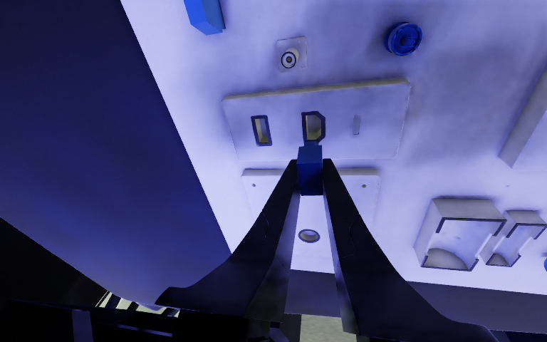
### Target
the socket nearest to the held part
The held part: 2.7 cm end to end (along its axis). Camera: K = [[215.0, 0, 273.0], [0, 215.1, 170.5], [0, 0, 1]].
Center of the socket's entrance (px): (313, 128)
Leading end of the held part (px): (312, 151)
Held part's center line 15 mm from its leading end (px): (311, 166)
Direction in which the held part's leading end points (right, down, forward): [0.17, -0.60, 0.78]
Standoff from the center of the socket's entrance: 26.3 mm
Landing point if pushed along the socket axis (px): (314, 131)
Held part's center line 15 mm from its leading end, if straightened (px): (311, 166)

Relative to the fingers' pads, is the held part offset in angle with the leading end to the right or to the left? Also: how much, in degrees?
0.0 deg

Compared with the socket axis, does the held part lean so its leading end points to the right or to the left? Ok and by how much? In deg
Left, 0.8 deg

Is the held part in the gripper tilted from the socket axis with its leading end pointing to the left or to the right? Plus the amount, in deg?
Left, 0.8 deg

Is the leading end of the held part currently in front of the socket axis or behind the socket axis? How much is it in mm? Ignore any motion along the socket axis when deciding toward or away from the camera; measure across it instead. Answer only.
Behind, 2.9 mm

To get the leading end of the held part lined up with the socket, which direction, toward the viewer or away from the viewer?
Toward
